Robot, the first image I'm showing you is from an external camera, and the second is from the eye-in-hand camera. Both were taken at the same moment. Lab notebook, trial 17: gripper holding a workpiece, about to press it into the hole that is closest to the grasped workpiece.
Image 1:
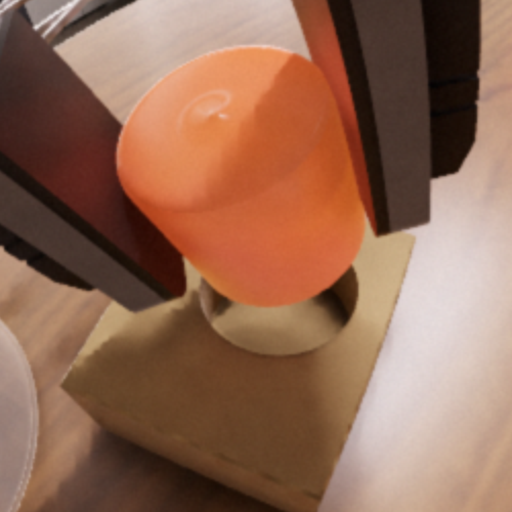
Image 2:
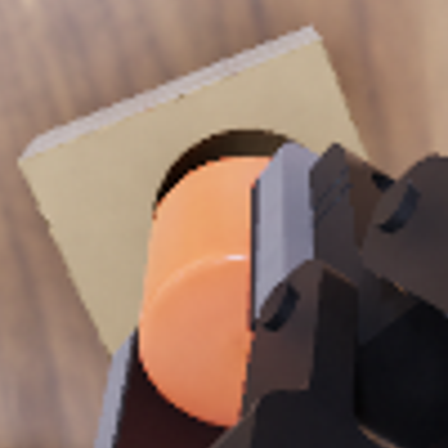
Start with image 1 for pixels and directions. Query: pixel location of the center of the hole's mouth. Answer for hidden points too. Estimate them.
(278,284)
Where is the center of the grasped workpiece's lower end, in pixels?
(276,224)
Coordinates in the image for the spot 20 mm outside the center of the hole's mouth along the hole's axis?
(273,203)
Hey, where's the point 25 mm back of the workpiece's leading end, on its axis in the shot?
(214,114)
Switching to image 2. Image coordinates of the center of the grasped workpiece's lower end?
(249,243)
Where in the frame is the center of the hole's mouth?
(247,221)
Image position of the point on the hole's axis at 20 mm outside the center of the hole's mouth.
(251,255)
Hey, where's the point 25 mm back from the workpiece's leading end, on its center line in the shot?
(247,347)
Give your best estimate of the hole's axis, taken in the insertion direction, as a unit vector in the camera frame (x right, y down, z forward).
[-0.10, -0.23, 0.97]
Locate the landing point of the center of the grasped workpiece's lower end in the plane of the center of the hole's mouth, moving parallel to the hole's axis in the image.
(246,219)
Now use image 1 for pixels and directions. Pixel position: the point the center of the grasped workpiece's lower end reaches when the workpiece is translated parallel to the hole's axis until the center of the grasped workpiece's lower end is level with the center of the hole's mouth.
(279,282)
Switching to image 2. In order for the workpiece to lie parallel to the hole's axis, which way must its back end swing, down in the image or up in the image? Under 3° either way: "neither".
Up
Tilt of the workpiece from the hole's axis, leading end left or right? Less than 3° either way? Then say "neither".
neither
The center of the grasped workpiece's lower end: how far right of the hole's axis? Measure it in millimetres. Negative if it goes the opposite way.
-0.1
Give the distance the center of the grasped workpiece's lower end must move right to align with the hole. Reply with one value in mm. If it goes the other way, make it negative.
0.1
